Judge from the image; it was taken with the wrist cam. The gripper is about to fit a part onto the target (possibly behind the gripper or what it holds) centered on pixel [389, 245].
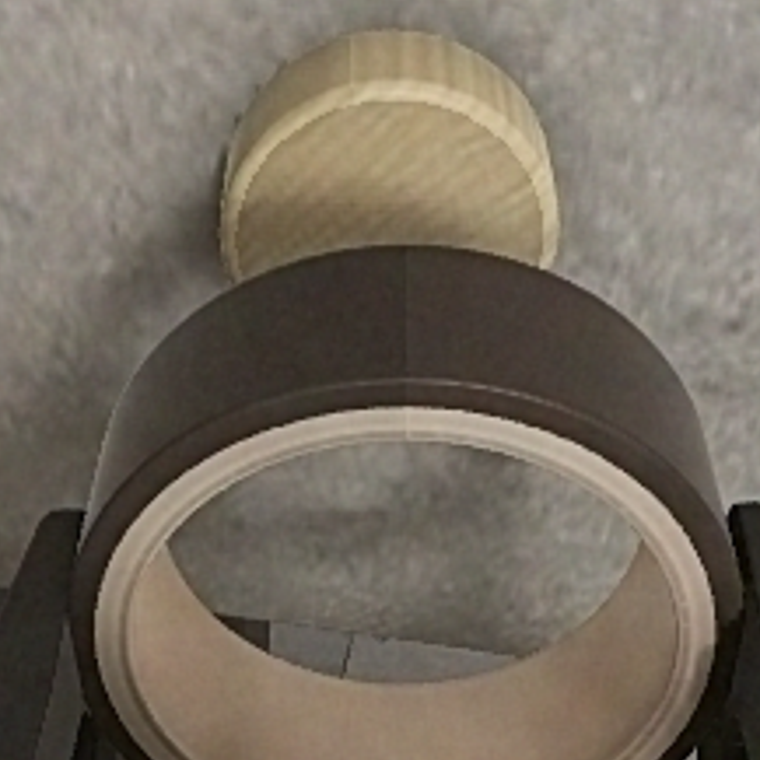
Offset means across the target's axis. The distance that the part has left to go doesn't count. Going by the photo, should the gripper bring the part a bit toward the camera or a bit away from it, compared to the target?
A bit toward the camera, 4 mm.
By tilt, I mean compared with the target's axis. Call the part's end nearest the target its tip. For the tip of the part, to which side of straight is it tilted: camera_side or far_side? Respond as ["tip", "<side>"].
["tip", "far_side"]
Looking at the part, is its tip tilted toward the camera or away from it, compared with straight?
away
